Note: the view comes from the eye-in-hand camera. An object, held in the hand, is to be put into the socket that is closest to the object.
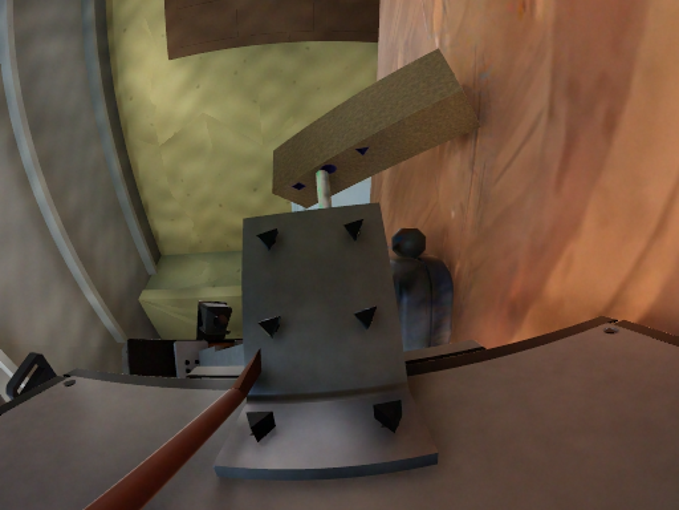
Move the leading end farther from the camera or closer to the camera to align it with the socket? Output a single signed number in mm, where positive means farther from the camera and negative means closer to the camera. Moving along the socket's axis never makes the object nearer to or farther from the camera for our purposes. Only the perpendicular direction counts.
-1.6
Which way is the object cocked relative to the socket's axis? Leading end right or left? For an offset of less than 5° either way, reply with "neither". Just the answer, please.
neither
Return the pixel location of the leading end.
(322, 173)
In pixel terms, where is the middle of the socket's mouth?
(328, 169)
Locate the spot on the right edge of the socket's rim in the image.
(335, 168)
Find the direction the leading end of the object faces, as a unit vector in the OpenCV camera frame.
[-0.10, -0.92, 0.37]
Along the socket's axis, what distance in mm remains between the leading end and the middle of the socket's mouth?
1.8 mm
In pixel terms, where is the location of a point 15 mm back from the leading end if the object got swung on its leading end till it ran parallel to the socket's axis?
(323, 194)
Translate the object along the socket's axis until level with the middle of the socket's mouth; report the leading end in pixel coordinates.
(321, 171)
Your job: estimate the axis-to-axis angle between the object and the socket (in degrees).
2
